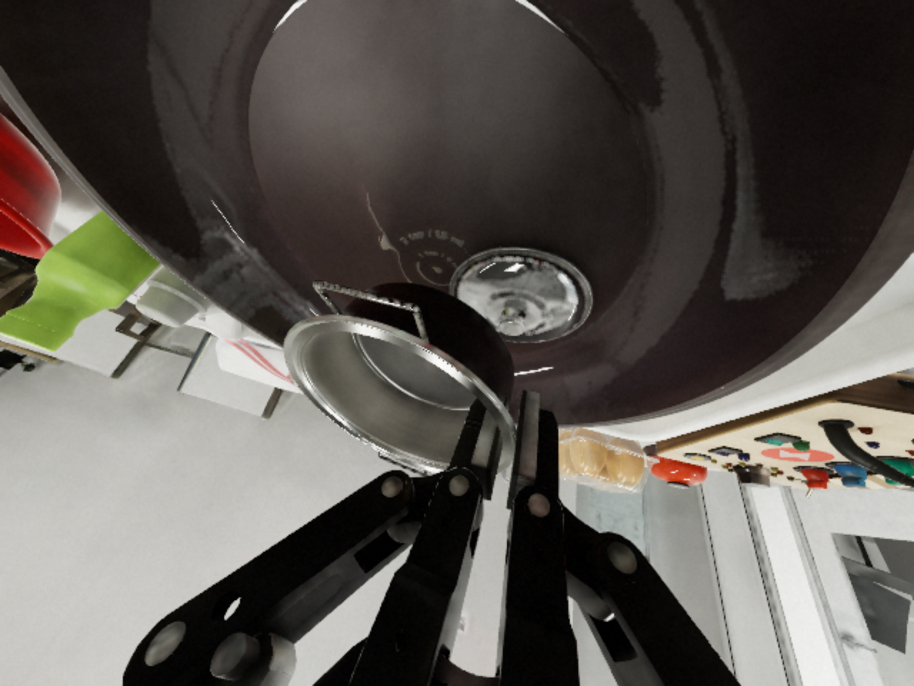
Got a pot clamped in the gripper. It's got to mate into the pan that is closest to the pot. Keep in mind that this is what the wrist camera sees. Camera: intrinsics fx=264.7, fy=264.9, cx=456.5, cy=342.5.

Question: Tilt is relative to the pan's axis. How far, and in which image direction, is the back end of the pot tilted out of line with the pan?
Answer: 9° to the left

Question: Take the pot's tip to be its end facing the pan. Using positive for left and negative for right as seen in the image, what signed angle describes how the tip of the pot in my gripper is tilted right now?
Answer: -9°

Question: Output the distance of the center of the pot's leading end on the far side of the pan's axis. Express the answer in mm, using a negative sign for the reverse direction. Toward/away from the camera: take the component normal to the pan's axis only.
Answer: -8.8

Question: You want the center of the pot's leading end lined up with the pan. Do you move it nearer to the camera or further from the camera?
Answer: Further

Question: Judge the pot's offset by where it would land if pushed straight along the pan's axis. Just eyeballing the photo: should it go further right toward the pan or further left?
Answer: It should go further left.

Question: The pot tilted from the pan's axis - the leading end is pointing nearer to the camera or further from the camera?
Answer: Further

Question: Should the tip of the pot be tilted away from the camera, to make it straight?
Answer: No
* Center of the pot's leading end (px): [429, 356]
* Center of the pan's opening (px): [409, 329]
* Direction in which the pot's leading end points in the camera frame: [0.33, -0.66, 0.67]
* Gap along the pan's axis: 15.2 mm
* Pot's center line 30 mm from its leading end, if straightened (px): [409, 413]
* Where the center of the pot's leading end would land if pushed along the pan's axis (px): [438, 331]
